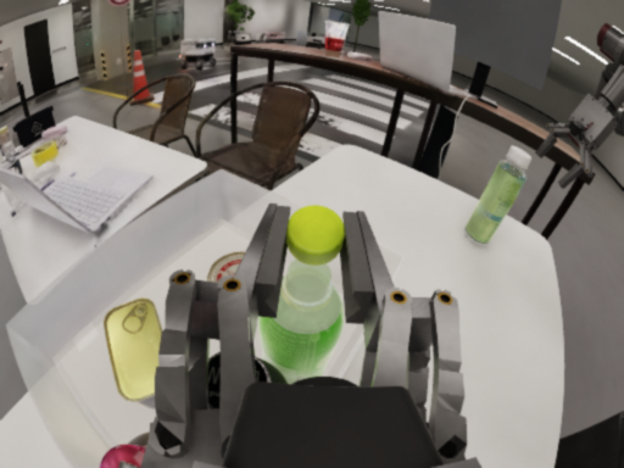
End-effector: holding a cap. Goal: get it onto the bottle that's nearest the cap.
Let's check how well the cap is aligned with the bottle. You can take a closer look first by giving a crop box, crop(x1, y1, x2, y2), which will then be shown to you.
crop(220, 190, 350, 320)
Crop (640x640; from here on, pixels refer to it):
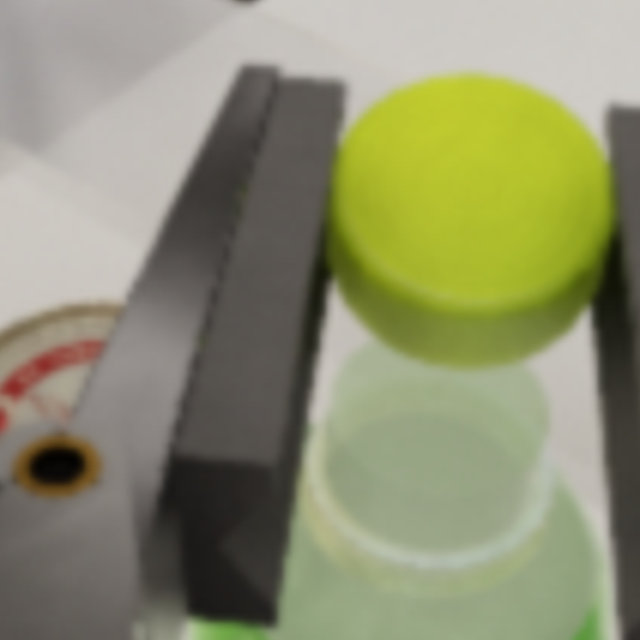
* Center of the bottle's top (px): (440, 406)
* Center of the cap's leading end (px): (465, 243)
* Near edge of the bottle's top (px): (425, 495)
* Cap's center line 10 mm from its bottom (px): (472, 198)
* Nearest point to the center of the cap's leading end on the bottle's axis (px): (459, 297)
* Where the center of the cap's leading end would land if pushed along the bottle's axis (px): (447, 353)

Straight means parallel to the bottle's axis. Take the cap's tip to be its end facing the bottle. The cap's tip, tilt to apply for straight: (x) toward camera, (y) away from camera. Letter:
x

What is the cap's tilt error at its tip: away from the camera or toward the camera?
The tip is off by 17° away from the camera.

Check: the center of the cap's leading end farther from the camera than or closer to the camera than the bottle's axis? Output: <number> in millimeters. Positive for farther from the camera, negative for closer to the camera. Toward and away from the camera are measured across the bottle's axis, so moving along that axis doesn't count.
8

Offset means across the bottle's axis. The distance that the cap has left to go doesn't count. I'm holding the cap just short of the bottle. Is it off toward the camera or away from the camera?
It's off away from the camera.
